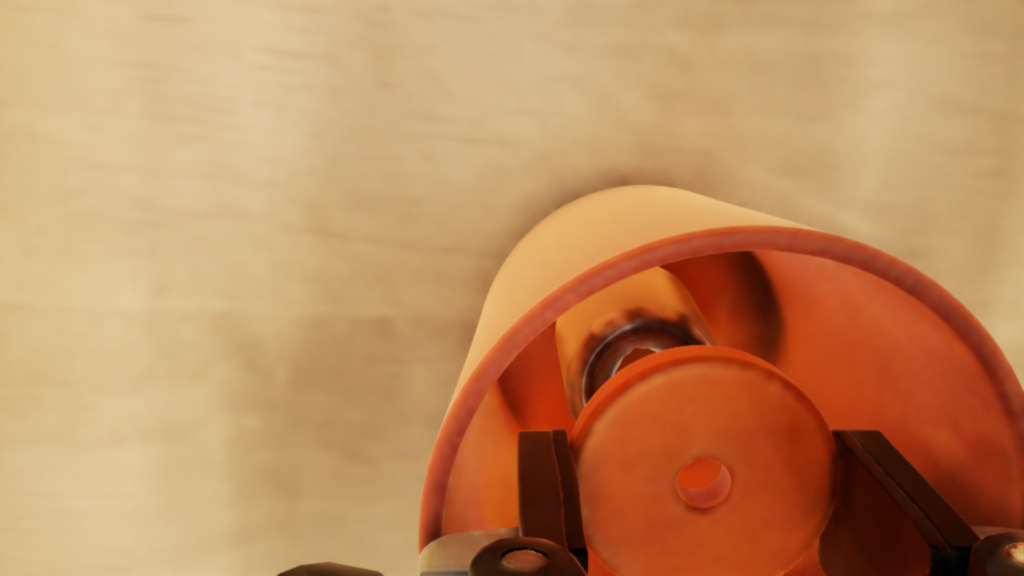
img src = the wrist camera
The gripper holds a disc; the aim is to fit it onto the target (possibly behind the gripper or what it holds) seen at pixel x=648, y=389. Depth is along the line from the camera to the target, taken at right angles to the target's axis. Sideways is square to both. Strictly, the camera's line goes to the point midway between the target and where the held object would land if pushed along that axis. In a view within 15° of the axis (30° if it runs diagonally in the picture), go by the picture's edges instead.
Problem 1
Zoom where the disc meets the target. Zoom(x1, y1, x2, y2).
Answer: zoom(450, 116, 910, 576)
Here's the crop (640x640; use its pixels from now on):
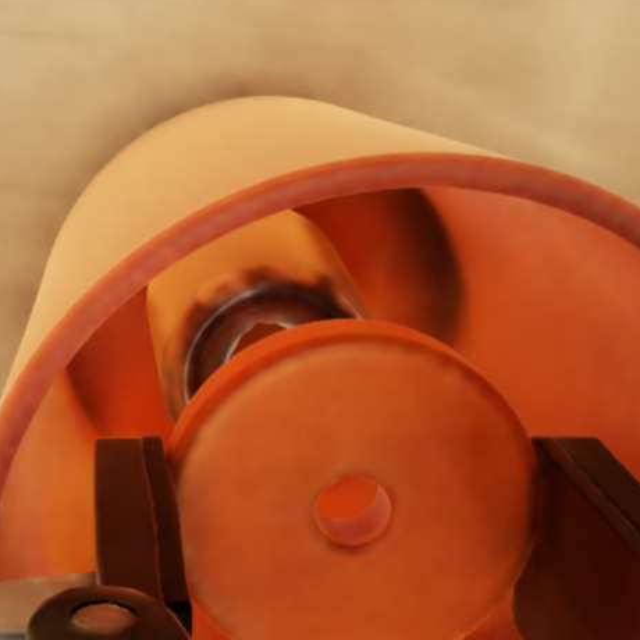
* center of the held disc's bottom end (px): [340, 483]
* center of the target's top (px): [275, 380]
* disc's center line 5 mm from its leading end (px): [350, 503]
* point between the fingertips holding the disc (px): [337, 523]
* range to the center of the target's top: 19.7 cm
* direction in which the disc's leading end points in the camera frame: [-0.04, -0.25, 0.97]
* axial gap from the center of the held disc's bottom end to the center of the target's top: 27.3 mm
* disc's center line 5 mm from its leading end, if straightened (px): [349, 504]
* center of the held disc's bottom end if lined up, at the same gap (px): [313, 475]
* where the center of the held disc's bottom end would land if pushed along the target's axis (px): [299, 388]
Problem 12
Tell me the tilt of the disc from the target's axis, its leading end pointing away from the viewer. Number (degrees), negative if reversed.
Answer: 1
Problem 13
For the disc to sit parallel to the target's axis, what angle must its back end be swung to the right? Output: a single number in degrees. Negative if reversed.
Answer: -1
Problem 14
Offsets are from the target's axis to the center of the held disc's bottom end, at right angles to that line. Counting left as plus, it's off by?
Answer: -2.3 mm
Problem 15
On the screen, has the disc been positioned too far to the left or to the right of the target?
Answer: It has been positioned too far to the right.
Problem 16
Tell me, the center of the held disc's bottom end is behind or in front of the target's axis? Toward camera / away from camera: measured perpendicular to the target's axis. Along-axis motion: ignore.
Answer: behind
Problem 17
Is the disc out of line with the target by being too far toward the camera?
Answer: No
